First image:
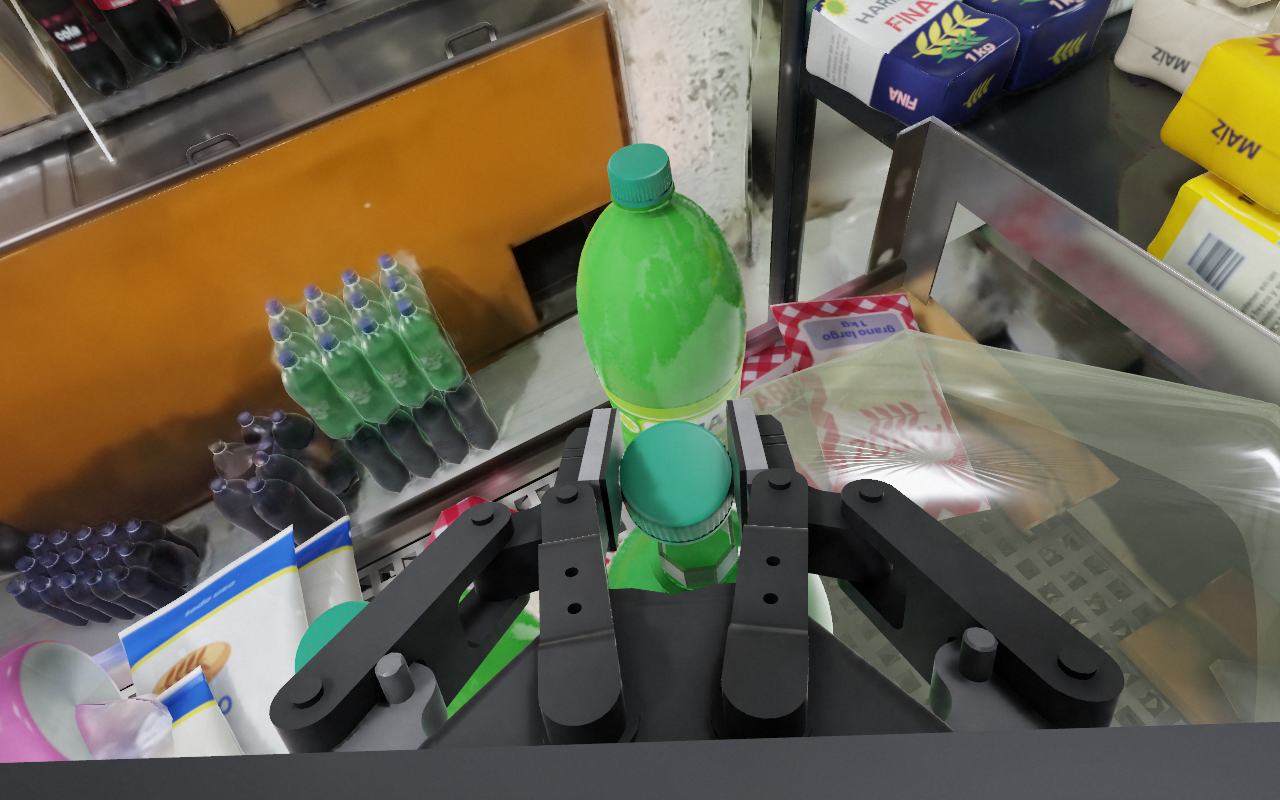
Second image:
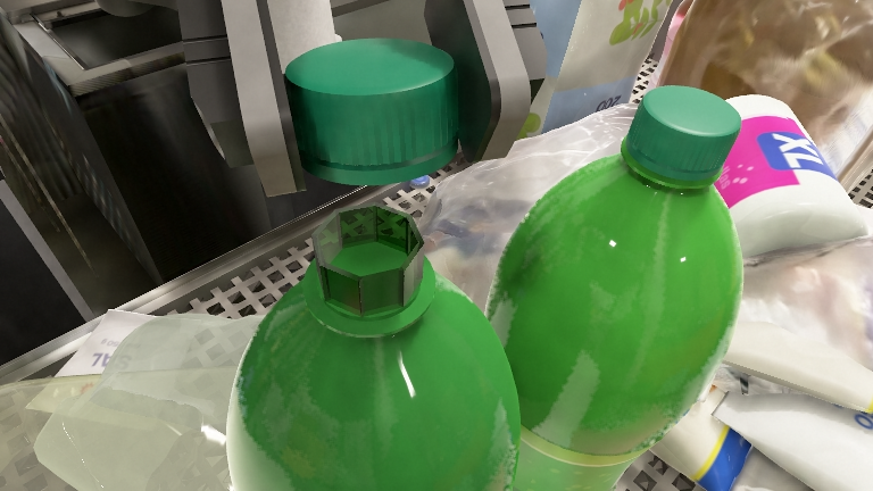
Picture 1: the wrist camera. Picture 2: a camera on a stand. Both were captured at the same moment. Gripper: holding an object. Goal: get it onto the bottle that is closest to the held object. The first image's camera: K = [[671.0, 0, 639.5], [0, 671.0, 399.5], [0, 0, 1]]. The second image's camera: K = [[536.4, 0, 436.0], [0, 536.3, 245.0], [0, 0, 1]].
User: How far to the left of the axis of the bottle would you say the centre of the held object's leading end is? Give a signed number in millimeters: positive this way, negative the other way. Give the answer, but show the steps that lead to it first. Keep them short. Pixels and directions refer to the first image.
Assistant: Bottom at (678, 490), bottle at (695, 534)
Gap along the axis ≈ 26.6 mm
Pushed straight on, it lands at (686, 530)
Its miss has a component of 7.8 px left
Scale that way ≈ 3.17 px/mm
Offset = 7.8 / 3.17 = 2.5 mm
=> 2.5

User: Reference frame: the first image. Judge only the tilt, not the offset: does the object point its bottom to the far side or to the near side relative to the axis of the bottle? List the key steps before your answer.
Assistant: If it were straight, the object would be seen about 29° from end-on
It's seen about 19° from end-on
Its top leans 29 - 19 = 10° to the near side, so its bottom points to the far side
=> Far side

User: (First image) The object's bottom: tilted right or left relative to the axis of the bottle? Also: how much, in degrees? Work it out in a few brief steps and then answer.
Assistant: Bottom at (678, 490)
10 mm back along its center line: (676, 479)
If it were straight, that would be at (675, 473)
The difference has a component of 0.1 px right
At about 3.67 px/mm, that's 0.1 / 3.67 = 0.0 mm
Its top leans asin(0.0 / 10) = 0° that way
=> 0°
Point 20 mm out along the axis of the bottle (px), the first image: (690, 505)
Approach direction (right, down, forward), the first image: [0.14, 0.58, 0.80]
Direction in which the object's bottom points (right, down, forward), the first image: [0.11, 0.44, 0.89]
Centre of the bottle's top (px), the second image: (368, 238)
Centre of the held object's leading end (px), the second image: (377, 145)
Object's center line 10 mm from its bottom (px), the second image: (373, 95)
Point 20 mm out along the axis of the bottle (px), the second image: (364, 169)
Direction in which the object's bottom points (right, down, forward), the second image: [0.02, 0.80, 0.60]
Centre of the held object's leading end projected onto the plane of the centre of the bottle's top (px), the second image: (380, 241)
